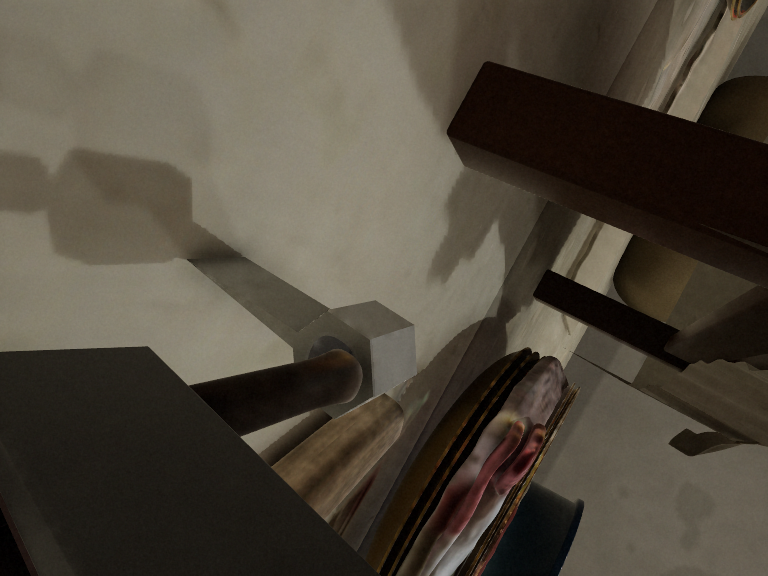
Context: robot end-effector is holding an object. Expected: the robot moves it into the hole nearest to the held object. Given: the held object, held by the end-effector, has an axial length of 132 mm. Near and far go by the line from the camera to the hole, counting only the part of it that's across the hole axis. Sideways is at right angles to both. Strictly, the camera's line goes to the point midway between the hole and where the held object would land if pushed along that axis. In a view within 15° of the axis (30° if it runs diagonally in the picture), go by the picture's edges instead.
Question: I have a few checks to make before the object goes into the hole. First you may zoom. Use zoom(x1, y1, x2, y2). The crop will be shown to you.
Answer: zoom(210, 270, 480, 540)
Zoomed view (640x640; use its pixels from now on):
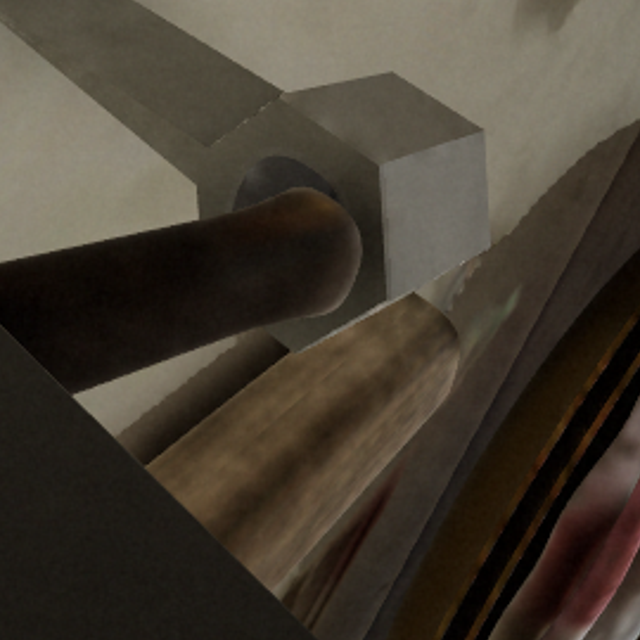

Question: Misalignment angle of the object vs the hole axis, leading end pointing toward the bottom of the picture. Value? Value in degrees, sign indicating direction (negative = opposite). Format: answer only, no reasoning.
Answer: 4

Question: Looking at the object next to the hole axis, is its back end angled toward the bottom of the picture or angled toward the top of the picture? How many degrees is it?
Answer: Up, 4°

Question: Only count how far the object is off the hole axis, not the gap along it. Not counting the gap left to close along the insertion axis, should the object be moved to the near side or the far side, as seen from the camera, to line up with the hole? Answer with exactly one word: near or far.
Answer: far

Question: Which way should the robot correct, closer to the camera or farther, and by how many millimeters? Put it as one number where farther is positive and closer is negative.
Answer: +6.4 mm

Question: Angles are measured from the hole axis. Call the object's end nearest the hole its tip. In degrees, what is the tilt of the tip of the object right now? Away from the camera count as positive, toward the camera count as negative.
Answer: +2°
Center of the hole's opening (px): (286, 226)
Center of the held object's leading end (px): (315, 248)
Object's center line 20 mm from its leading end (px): (174, 290)
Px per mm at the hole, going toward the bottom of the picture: 10.0
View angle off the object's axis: 35°
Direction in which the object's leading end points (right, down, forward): [0.48, -0.01, 0.88]
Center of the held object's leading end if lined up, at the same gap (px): (254, 238)
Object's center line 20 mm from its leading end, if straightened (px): (173, 307)
